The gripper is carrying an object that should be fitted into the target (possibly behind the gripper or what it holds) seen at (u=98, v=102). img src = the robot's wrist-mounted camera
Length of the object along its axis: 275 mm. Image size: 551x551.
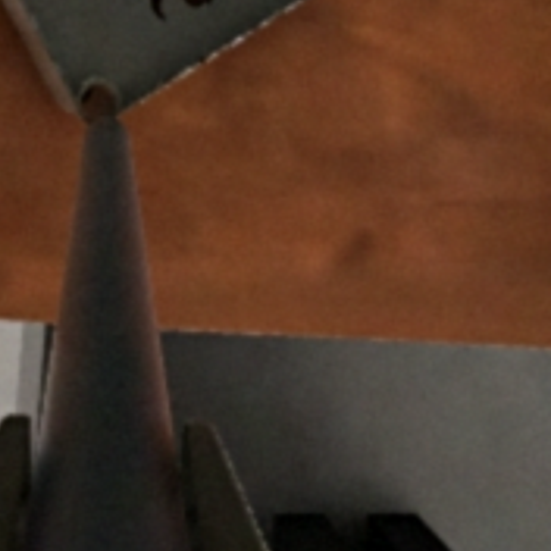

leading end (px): (106, 133)
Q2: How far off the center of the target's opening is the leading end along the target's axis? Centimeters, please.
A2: Hard to tell from nearly end-on: roughly 0.00 to 2.90 cm. A side view would help.
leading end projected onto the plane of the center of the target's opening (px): (105, 132)
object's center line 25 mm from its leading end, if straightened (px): (119, 143)
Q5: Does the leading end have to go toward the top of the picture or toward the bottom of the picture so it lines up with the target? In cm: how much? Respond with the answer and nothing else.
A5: 1.02 cm up
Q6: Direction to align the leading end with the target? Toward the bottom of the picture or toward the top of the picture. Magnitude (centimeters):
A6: 1.02 cm up
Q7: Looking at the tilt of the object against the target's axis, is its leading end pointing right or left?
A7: right
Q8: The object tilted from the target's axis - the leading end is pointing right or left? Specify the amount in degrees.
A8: 9° right
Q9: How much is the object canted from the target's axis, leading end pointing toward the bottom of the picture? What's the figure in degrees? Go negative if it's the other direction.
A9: -1
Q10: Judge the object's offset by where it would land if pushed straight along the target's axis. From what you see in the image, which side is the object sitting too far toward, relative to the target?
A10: The right
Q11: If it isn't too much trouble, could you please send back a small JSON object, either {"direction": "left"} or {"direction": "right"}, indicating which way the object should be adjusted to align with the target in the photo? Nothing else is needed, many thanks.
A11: {"direction": "left"}
